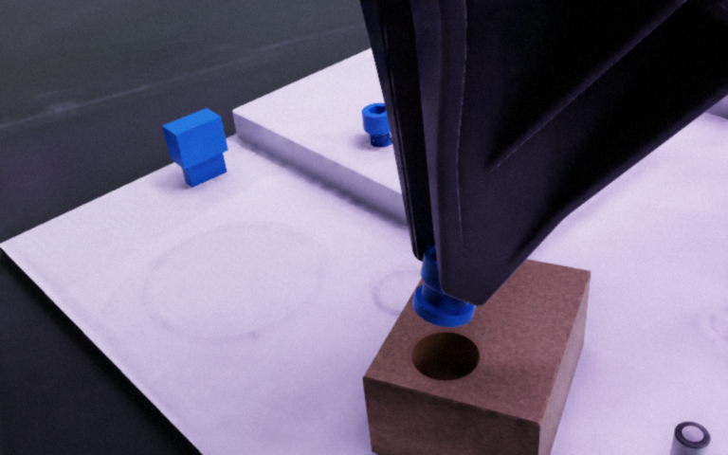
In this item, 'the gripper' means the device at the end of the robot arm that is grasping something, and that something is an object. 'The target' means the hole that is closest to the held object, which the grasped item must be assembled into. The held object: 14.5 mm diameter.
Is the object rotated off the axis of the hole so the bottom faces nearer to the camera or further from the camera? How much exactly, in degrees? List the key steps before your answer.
Bottom at (442, 309)
10 mm back along its center line: (450, 273)
If it were straight, that would be at (441, 276)
The difference has a component of 3.0 px further from the camera
At about 2.75 px/mm, that's 3.0 / 2.75 = 1.1 mm
Its back end leans asin(1.1 / 10) = 6° that way, so its bottom points nearer to the camera
Final answer: 6° nearer
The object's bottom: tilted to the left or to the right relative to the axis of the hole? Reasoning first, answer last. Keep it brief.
Bottom at (442, 309)
10 mm back along its center line: (450, 273)
If it were straight, that would be at (441, 276)
The difference has a component of 8.9 px to the right
At about 4.4 px/mm, that's 8.9 / 4.4 = 2.0 mm
Its back end leans asin(2.0 / 10) = 12° that way, so its bottom points to the left
Final answer: Left
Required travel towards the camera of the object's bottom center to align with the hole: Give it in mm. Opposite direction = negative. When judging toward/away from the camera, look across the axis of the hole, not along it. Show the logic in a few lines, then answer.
Bottom at (442, 309), hole at (445, 355)
Gap along the axis ≈ 15.5 mm
Pushed straight in, it lands at (444, 356)
Its miss has a component of 1.4 px nearer to the camera
Scale that way ≈ 2.89 px/mm
Offset = 1.4 / 2.89 = 0.5 mm
Final answer: -0.5
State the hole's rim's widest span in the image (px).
68
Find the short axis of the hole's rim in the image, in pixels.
48
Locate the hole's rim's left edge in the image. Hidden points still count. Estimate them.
(411, 356)
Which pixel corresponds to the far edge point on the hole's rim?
(444, 332)
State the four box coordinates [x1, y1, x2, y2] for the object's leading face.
[412, 291, 473, 328]
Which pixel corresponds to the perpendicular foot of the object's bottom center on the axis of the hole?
(443, 308)
